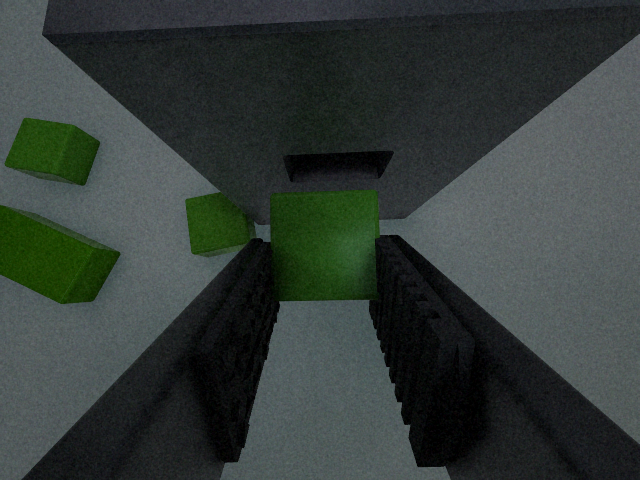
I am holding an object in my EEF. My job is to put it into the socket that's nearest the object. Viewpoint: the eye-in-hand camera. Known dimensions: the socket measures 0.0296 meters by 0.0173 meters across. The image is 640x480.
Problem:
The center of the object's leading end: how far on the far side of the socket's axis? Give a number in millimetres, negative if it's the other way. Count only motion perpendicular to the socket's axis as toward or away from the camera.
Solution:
+1.5
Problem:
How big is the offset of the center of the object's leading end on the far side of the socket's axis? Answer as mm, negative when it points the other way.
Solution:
+1.5
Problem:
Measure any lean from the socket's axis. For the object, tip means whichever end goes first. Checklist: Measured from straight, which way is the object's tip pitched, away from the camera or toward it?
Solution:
The tip is pitched 6° toward the camera.
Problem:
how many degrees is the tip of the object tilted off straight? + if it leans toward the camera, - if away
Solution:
+6°
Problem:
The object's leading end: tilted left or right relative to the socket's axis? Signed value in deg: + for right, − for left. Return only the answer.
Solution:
+1
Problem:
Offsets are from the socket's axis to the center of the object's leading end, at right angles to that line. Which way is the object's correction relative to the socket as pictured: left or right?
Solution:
Right
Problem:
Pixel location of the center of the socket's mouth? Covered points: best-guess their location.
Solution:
(336, 168)
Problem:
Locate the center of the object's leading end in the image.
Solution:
(324, 197)
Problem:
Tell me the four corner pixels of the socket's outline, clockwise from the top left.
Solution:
(281, 155), (395, 150), (380, 178), (290, 182)
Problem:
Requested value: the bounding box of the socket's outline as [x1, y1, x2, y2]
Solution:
[281, 150, 395, 182]
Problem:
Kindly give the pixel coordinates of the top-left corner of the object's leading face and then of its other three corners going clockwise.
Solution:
(268, 191), (379, 187), (368, 202), (281, 204)
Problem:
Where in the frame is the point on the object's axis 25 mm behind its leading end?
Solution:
(326, 282)
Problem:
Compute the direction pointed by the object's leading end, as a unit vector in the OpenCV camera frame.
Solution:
[-0.02, -1.00, 0.07]
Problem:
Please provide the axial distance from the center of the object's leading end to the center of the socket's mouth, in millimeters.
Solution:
8.1 mm
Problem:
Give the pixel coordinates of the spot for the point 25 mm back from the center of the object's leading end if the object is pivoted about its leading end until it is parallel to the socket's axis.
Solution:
(328, 283)
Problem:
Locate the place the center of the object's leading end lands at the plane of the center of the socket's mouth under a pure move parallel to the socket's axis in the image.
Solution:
(322, 171)
